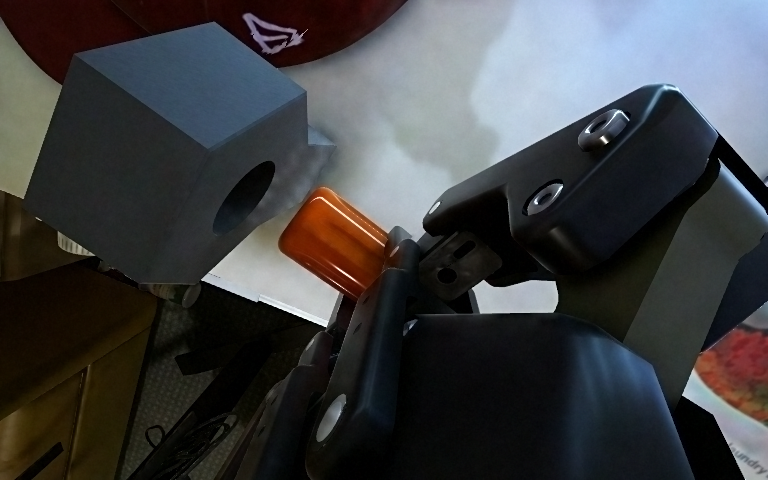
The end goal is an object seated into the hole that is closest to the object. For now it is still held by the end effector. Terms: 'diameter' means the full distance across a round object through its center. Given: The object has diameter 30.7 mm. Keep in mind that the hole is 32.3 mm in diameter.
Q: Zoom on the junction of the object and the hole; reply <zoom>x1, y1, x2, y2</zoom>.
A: <zoom>160, 80, 420, 340</zoom>
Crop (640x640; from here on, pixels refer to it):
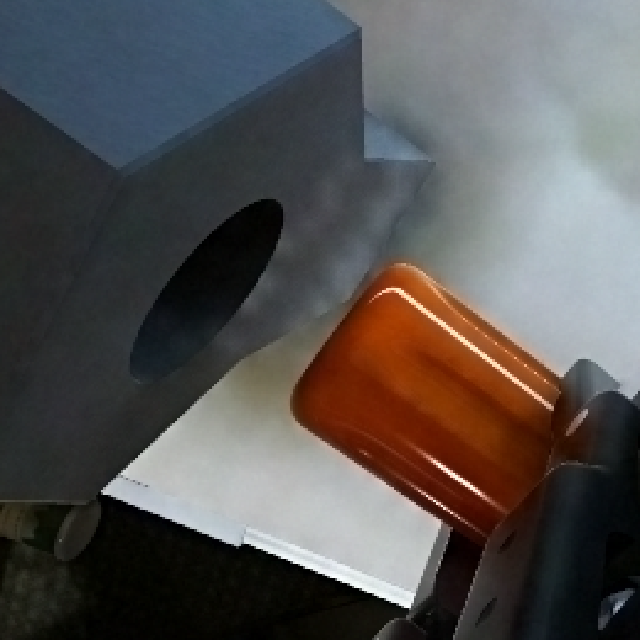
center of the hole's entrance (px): [211, 292]
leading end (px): [337, 330]
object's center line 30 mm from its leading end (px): [489, 439]
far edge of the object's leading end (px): [339, 333]
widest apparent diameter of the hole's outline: 229 px
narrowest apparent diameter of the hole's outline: 72 px
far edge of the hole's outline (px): [239, 308]
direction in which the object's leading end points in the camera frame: [-0.78, -0.59, -0.21]
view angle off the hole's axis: 73 deg
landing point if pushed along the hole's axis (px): [252, 270]
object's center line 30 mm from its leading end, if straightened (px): [492, 440]
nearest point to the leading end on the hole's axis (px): [304, 357]

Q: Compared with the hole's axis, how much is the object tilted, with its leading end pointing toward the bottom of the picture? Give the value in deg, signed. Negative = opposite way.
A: 0

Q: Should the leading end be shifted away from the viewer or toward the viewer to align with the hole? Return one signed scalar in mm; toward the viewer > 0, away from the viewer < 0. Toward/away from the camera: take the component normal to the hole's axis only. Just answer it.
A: 9.1

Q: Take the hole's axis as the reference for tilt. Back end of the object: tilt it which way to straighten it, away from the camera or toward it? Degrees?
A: Toward the camera, 7°
